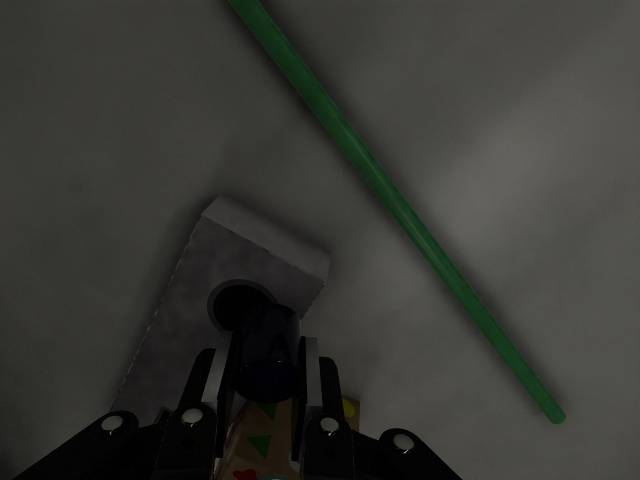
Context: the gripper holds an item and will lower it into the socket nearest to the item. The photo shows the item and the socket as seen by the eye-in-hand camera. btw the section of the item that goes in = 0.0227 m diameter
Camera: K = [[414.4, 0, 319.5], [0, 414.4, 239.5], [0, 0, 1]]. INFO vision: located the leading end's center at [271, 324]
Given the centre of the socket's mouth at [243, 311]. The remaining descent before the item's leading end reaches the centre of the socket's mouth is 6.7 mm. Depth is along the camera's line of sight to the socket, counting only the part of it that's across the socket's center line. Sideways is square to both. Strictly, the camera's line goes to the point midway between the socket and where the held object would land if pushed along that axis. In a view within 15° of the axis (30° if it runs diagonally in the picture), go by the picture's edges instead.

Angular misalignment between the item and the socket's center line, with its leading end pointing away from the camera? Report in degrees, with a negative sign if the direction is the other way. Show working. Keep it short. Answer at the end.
If it were straight, the item would be seen about 38° from end-on
It's seen about 45° from end-on
Its tail end leans 45 - 38 = 7° away from the camera, so its leading end points toward the camera
Answer: -7
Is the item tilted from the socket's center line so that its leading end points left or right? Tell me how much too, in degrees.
Left, 11°
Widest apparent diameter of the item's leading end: 59 px
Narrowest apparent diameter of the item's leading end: 42 px
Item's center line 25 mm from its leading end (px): [267, 379]
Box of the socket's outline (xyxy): [213, 284, 274, 337]
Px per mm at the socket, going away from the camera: 2.1
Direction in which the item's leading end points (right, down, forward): [-0.05, -0.56, 0.83]
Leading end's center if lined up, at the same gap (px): [239, 321]
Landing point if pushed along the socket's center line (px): [274, 314]
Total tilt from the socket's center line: 13°
